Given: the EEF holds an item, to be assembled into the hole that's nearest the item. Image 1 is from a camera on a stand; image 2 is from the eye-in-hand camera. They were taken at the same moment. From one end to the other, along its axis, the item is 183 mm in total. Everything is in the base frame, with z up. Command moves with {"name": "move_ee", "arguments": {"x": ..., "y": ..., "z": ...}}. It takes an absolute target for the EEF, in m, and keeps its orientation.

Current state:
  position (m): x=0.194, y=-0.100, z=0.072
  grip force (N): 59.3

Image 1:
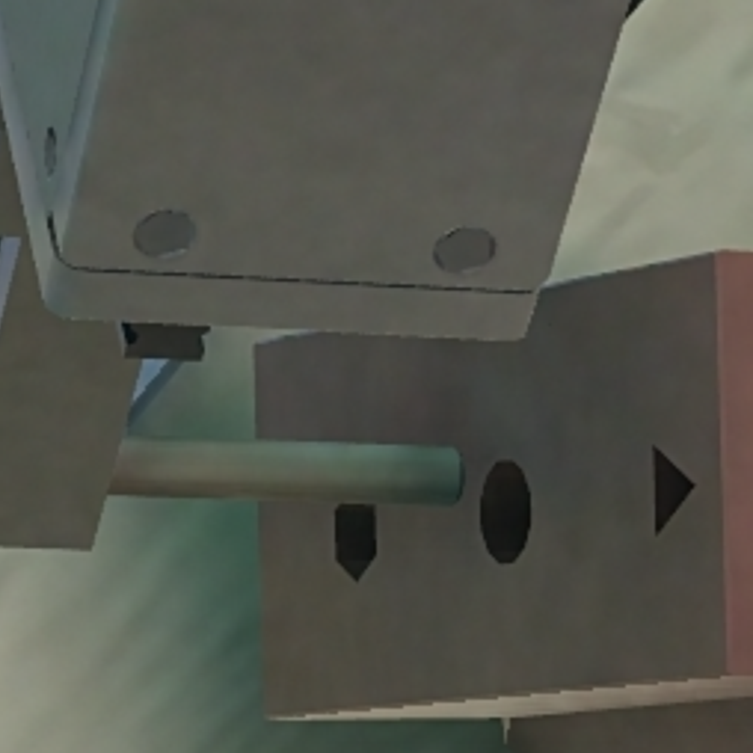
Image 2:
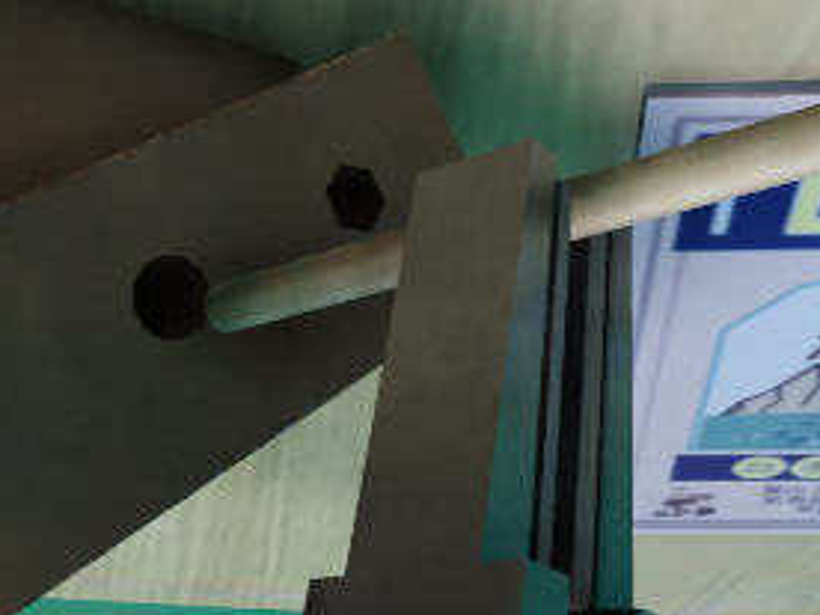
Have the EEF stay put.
{"name": "move_ee", "arguments": {"x": 0.194, "y": -0.100, "z": 0.072}}
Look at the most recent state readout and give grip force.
59.3 N
